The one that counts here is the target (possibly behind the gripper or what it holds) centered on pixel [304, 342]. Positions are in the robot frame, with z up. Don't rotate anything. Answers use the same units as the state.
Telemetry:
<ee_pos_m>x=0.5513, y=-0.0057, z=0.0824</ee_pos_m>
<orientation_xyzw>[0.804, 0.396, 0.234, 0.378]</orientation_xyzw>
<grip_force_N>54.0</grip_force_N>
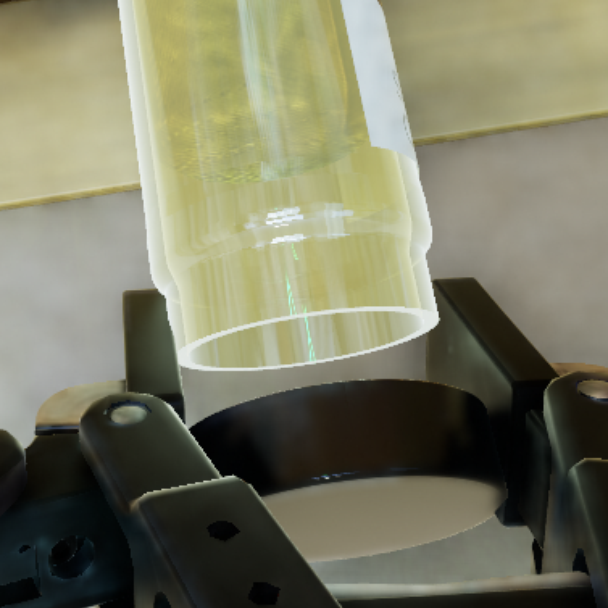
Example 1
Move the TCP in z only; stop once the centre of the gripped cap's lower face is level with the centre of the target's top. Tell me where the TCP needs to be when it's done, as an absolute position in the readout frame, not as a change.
x=0.5513, y=-0.0057, z=0.0684
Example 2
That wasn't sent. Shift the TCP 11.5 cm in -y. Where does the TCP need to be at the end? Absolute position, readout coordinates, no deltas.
x=0.5513, y=-0.1207, z=0.0824
